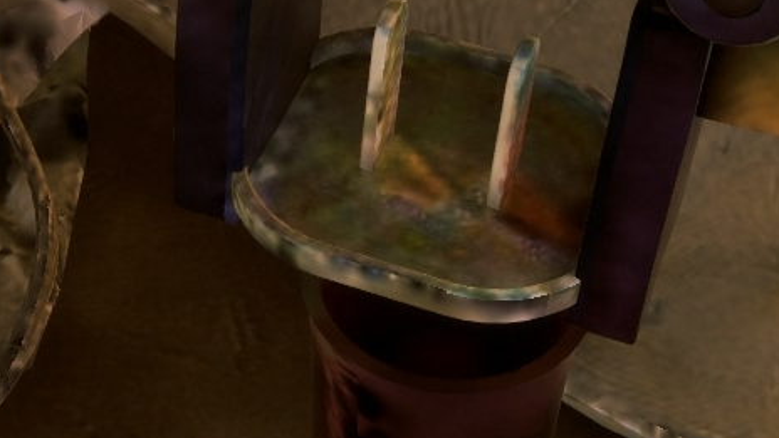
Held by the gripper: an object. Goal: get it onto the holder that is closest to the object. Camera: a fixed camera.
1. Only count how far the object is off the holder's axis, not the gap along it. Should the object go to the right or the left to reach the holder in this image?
The right

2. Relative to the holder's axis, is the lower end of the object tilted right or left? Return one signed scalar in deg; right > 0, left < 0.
-1.1

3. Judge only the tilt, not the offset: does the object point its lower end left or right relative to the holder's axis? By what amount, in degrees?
left, 1.1°

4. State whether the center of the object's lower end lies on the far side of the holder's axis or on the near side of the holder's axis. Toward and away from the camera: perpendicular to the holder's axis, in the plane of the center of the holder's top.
far side

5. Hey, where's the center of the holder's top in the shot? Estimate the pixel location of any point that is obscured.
[448, 280]

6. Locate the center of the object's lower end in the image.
[437, 178]

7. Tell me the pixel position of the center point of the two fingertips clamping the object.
[433, 212]

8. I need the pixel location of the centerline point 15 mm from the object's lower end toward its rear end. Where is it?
[454, 60]

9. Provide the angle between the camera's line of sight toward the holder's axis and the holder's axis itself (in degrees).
44.4°

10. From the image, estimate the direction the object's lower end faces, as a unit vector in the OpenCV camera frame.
[-0.12, 0.74, 0.66]

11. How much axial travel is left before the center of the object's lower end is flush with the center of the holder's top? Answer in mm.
12 mm

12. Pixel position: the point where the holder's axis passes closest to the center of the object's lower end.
[460, 190]

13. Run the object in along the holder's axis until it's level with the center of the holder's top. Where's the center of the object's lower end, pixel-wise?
[427, 269]
